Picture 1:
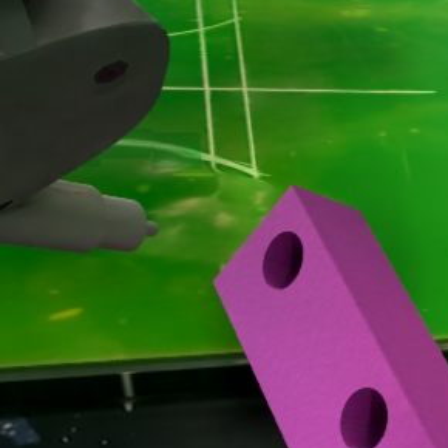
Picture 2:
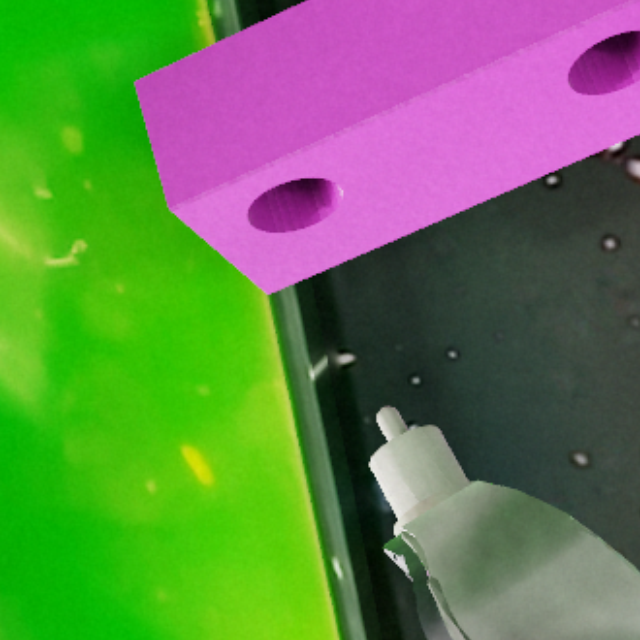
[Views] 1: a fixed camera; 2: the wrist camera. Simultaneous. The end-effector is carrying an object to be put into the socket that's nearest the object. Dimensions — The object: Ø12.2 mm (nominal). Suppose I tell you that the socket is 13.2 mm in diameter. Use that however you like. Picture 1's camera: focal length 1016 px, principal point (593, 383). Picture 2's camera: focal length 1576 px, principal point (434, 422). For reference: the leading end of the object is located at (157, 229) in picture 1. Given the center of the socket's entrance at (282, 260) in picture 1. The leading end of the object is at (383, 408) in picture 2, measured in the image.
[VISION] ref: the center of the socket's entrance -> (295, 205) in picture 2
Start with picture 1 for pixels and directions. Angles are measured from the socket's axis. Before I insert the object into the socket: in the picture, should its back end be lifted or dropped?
Lifted
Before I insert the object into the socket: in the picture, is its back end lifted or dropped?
Dropped
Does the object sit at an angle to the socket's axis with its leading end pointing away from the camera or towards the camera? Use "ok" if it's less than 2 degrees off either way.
Away
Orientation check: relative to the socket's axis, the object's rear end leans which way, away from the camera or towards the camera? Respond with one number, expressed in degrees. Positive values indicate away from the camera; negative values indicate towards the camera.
-7
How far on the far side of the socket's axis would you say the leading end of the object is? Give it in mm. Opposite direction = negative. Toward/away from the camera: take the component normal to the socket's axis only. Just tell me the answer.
-2.9
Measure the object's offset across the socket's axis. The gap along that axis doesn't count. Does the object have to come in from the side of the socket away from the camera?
No
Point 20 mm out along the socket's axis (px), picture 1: (204, 235)
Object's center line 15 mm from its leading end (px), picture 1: (85, 219)
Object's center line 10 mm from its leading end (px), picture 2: (418, 474)
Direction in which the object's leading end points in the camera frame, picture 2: [-0.45, -0.82, 0.35]
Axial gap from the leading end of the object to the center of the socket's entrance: 32.0 mm
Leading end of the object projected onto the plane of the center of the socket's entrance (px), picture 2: (316, 195)
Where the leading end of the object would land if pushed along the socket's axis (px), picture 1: (288, 270)
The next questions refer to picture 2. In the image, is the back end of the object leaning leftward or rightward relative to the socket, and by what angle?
Rightward, 10°
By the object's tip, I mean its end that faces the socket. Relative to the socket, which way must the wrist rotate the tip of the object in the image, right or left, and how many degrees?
Right, 10 degrees
